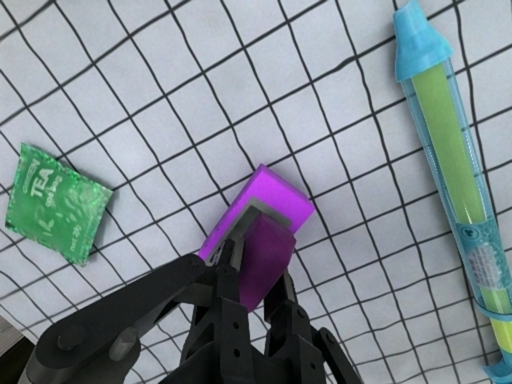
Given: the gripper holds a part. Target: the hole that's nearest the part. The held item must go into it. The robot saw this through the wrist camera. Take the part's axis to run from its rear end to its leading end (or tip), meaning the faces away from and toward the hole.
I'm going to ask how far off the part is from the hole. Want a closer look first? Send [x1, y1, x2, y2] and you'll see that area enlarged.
[170, 160, 350, 340]
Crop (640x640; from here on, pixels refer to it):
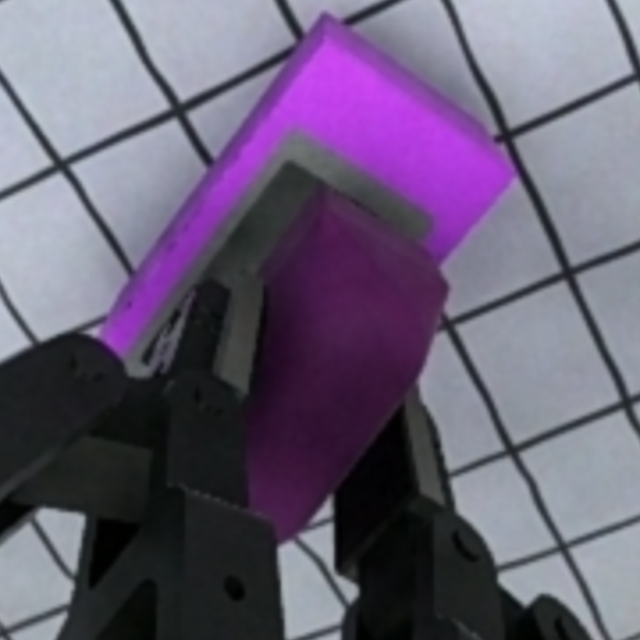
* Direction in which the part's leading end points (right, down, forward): [-0.06, -0.18, 0.98]
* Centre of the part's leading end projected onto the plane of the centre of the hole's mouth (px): (299, 308)

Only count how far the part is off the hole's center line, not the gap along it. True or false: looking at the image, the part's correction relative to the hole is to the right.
False
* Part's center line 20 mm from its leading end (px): (303, 375)
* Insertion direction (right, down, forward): [0.02, -0.28, 0.96]

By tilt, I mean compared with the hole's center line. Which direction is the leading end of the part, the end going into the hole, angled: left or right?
left

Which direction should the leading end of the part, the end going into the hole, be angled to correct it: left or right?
right
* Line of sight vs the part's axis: 27°

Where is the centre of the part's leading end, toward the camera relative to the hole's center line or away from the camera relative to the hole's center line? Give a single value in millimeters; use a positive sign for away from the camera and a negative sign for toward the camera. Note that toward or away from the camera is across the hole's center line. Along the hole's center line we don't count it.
1.5

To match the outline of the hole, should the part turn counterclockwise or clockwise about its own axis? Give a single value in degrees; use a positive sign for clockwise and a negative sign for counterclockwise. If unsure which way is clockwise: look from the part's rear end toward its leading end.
1

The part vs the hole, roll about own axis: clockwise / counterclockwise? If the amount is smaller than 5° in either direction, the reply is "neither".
neither
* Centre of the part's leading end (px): (298, 327)

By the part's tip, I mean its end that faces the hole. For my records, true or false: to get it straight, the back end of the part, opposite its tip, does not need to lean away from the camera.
False

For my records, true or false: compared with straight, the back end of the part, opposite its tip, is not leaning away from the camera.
True
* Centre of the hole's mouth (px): (267, 299)
